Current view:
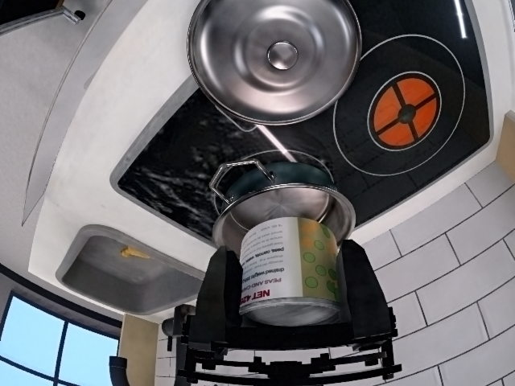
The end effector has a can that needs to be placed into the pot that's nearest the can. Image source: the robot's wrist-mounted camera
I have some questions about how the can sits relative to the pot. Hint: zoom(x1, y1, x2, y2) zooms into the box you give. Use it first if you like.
zoom(140, 146, 380, 386)
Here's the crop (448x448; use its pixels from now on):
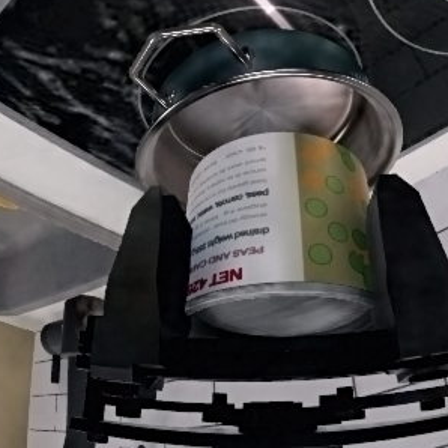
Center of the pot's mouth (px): x=272, y=170
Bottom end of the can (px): x=278, y=192
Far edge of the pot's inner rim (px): x=281, y=228
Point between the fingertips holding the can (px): x=274, y=202
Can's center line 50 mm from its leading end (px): x=281, y=320
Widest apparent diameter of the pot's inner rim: 252 px
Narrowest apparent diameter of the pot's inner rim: 147 px
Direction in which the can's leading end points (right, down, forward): [0.05, -0.65, 0.76]
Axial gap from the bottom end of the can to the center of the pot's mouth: 7 mm
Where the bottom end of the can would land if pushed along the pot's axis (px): x=275, y=177
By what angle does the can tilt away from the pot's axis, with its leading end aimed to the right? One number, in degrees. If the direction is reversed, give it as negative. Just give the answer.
6
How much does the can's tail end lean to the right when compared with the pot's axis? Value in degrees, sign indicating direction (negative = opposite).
-6
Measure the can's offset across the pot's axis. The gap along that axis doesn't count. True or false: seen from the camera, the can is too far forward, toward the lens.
False
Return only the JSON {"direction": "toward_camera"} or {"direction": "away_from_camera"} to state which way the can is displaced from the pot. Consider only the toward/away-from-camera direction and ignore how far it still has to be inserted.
{"direction": "away_from_camera"}
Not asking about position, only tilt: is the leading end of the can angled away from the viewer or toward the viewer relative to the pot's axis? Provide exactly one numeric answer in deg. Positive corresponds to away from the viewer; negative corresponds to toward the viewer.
5
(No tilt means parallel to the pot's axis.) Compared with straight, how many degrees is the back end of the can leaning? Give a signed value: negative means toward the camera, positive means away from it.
-5°
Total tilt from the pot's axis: 8°
